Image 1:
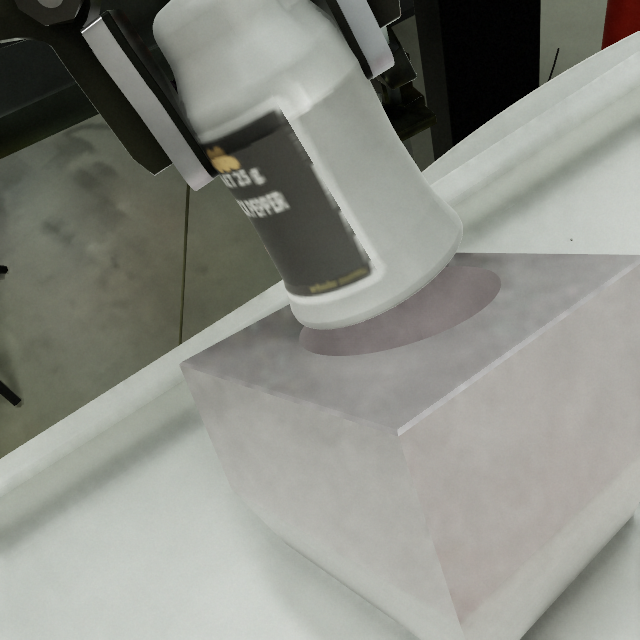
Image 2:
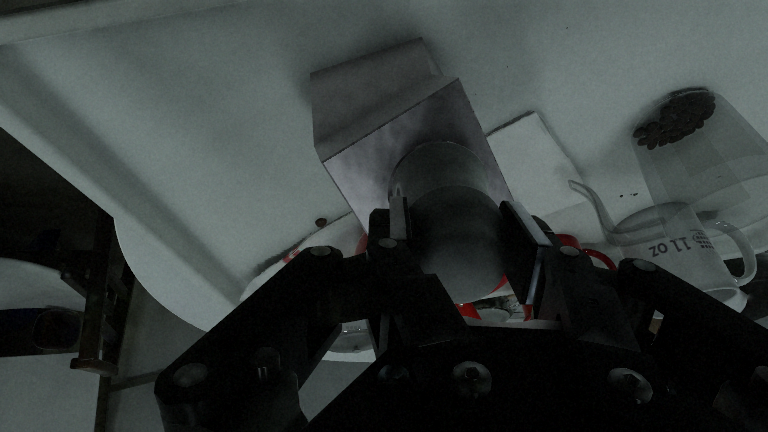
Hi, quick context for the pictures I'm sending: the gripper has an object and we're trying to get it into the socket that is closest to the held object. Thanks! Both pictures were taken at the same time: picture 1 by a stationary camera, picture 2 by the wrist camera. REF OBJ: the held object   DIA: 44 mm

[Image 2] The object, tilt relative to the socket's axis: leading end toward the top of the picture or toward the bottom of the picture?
Up
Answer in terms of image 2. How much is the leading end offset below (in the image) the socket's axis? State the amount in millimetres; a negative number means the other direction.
-4.0
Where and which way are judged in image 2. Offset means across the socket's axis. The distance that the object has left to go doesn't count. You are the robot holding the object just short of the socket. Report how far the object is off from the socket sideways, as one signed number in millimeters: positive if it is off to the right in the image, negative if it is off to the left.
-1.3 mm
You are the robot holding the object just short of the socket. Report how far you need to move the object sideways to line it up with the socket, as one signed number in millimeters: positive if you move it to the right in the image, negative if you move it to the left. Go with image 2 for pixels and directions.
+1.3 mm
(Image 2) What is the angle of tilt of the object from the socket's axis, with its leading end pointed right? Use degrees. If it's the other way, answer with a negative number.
13
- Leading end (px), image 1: [377, 269]
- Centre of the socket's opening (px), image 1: [397, 307]
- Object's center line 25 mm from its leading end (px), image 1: [323, 179]
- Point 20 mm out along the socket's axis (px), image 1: [372, 226]
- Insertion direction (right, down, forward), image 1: [0.31, 0.90, 0.31]
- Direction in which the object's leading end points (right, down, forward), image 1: [0.50, 0.76, 0.42]
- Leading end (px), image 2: [439, 187]
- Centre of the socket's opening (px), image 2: [435, 189]
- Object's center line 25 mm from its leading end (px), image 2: [446, 211]
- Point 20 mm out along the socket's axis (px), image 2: [450, 202]
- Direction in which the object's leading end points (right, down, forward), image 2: [0.01, -0.45, 0.89]
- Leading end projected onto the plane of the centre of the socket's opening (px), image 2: [433, 182]
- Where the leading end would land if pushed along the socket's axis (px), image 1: [388, 304]
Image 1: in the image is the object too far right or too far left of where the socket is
too far left
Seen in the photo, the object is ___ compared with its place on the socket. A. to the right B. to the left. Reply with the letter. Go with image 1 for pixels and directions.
B
